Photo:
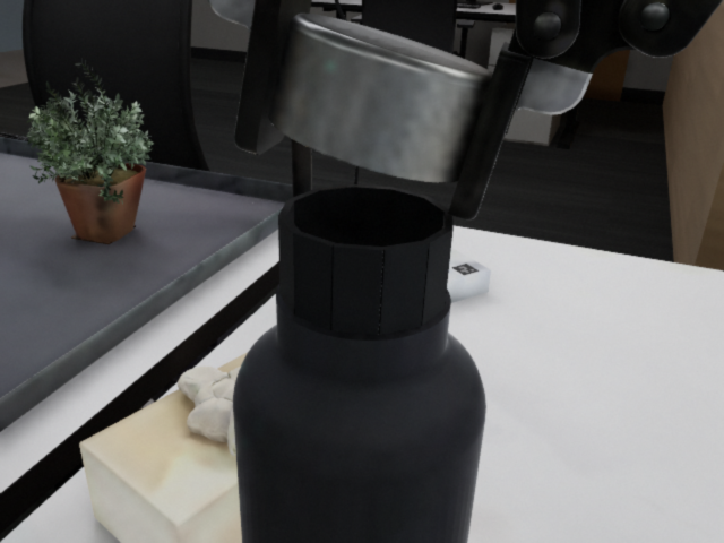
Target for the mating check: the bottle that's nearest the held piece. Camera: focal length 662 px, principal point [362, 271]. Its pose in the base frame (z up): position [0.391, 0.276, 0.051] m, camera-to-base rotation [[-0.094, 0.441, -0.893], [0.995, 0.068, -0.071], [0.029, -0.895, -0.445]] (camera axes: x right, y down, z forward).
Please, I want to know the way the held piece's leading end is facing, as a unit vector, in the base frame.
[0.06, -0.24, -0.97]

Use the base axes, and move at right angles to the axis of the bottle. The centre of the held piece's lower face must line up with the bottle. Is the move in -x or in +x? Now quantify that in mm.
+x, 3.8 mm

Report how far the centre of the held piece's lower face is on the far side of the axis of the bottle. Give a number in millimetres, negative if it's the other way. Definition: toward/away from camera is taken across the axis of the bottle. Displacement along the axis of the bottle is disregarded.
3.8

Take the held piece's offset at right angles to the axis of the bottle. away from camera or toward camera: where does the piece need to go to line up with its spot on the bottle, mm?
toward camera, 3.8 mm

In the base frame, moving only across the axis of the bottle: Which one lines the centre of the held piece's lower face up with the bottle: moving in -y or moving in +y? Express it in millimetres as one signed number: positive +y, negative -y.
0.4

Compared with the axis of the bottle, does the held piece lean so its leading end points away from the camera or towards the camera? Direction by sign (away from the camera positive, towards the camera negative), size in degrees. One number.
-2

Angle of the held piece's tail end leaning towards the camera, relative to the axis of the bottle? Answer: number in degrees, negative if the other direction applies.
-2

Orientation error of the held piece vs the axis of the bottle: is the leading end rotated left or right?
left

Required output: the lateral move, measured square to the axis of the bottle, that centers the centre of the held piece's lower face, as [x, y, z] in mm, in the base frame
[3.8, 0.4, 0.0]

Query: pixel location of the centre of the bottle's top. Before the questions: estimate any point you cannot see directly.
[366, 212]

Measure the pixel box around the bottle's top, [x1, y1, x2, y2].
[279, 184, 453, 248]

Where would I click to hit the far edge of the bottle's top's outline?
[367, 184]

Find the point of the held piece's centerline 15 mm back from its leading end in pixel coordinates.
[386, 82]

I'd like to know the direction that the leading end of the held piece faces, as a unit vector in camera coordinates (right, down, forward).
[-0.28, 0.88, 0.40]

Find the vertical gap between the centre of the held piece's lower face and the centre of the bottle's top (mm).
16.8 mm

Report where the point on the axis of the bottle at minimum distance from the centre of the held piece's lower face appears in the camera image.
[369, 147]

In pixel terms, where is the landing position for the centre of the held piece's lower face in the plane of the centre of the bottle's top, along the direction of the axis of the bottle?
[366, 207]

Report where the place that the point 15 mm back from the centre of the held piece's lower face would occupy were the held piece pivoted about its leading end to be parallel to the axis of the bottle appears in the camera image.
[371, 80]

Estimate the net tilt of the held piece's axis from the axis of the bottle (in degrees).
15°
